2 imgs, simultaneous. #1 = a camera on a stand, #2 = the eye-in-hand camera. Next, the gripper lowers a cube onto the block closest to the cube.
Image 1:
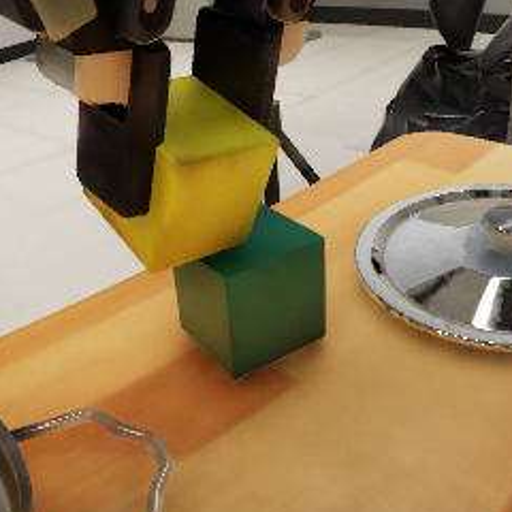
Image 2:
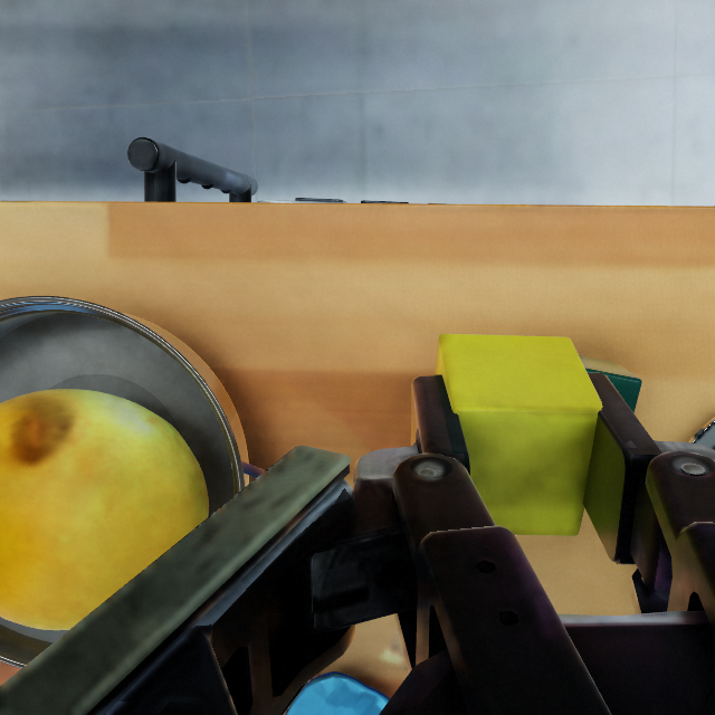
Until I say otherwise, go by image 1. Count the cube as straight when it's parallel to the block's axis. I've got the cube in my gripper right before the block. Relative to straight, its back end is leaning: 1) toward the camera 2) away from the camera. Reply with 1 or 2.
1
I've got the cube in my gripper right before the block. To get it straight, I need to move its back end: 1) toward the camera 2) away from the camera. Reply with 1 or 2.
2
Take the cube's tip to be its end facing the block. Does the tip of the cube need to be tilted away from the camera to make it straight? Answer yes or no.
no
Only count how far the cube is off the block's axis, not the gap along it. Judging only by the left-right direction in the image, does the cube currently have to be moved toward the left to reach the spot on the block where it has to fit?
No
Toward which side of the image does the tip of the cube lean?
Left
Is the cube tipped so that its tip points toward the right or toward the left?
Its tip points toward the left.
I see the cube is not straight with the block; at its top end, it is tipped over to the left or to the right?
It is tipped to the right.
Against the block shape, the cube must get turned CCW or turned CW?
CW
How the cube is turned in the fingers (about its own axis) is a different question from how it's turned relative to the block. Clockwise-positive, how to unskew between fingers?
-3°
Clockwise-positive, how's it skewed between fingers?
+3°
